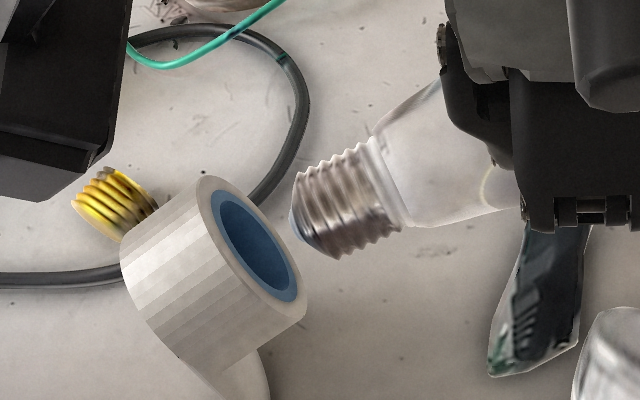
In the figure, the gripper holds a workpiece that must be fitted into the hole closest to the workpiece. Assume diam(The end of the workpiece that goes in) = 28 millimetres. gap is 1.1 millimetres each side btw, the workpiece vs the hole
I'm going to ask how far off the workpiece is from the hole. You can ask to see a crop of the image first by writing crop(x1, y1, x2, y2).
crop(160, 10, 490, 340)
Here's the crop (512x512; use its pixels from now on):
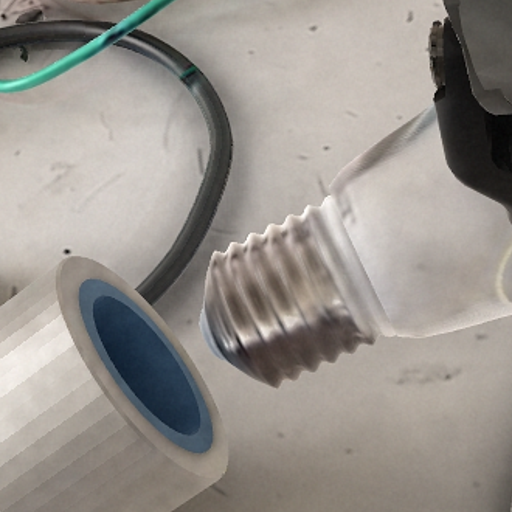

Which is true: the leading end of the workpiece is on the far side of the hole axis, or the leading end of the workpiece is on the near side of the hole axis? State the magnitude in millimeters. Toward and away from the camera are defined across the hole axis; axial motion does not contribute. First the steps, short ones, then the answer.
Leading end at (207, 338), hole at (148, 364)
Gap along the axis ≈ 9.7 mm
Pushed straight in, it lands at (166, 368)
Its miss has a component of 12.5 px to the far side
Scale that way ≈ 1.77 px/mm
Offset = 12.5 / 1.77 = 7.1 mm
Answer: far side, 7.1 mm

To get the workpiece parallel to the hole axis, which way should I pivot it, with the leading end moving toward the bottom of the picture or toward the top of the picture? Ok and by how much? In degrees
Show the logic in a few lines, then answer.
Leading end at (207, 338)
50 mm back along its center line: (458, 220)
If it were straight, that would be at (434, 178)
The difference has a component of 49.4 px toward the bottom of the picture
At about 5.69 px/mm, that's 49.4 / 5.69 = 8.7 mm
Its back end leans asin(8.7 / 50) = 10° that way, so its leading end points toward the top of the picture
Answer: down, 10°

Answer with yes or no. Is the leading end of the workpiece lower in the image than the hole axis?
yes

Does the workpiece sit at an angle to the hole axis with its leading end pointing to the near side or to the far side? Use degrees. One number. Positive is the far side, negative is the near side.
-7
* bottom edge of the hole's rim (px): (197, 433)
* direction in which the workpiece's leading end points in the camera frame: [-0.90, 0.42, 0.11]
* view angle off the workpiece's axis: 81°
